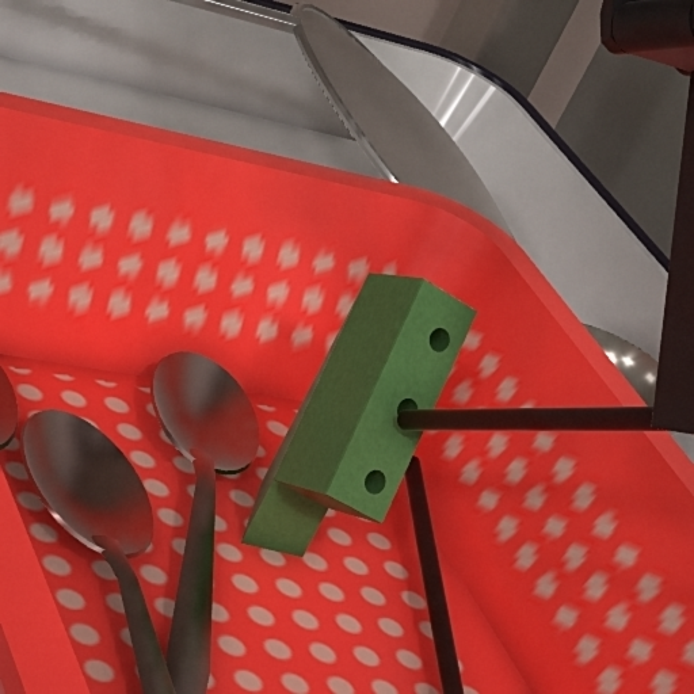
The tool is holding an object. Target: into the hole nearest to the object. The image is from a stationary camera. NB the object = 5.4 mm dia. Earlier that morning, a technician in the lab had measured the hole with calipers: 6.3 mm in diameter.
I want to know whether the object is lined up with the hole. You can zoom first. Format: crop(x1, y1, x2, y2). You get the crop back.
crop(340, 370, 480, 510)
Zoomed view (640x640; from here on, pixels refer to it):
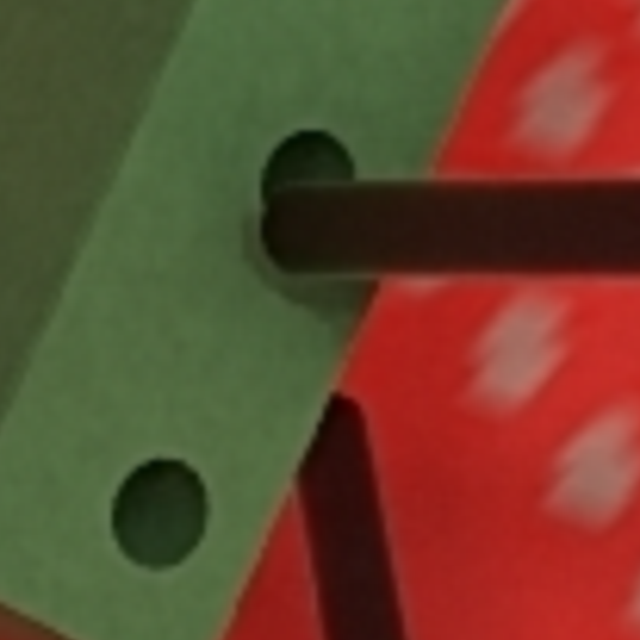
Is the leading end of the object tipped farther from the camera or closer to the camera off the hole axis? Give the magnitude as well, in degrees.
0°
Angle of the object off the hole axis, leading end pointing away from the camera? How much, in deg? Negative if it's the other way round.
0
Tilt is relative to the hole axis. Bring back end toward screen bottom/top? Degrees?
Toward screen bottom, 7°
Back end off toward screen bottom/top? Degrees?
Toward screen top, 7°
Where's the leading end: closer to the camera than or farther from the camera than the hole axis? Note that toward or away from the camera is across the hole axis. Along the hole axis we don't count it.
closer
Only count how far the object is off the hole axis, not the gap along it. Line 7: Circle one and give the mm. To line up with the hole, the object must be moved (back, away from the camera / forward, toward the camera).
Back, away from the camera, 2 mm
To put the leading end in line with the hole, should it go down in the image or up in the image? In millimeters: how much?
2 mm up
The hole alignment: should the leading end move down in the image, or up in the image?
up
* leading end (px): [298, 229]
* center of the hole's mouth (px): [308, 185]
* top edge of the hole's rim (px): [320, 130]
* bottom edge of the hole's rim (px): [297, 241]
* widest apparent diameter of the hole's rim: 112 px
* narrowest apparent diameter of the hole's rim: 94 px
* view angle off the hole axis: 33°
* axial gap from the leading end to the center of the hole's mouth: 3 mm
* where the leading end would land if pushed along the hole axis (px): [271, 223]
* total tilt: 7°
